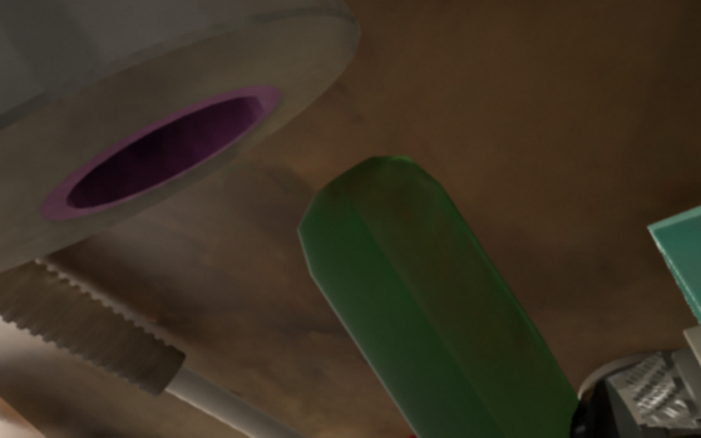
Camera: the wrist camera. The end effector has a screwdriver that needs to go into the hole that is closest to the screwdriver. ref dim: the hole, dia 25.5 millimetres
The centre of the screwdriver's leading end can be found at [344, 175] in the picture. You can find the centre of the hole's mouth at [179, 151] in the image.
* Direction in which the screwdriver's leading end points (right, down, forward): [-0.55, -0.83, 0.07]
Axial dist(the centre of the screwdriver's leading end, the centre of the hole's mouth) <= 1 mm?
No
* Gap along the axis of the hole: 14.8 mm
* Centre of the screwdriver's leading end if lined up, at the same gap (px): [243, 244]
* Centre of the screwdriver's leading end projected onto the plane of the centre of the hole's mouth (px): [293, 100]
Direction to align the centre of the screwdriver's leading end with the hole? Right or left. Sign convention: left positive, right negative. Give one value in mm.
+16.9
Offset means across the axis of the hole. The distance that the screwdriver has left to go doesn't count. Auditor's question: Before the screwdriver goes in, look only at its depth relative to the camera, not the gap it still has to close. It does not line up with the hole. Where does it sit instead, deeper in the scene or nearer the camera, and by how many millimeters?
Deeper in the scene, 8.3 mm
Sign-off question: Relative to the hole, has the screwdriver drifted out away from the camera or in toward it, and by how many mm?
Out away from the camera, 8.3 mm
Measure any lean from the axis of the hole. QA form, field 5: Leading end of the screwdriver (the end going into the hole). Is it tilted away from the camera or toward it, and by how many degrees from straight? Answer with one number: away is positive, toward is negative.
5°
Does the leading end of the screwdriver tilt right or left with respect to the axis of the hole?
Right
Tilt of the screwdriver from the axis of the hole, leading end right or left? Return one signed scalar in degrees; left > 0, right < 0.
-2
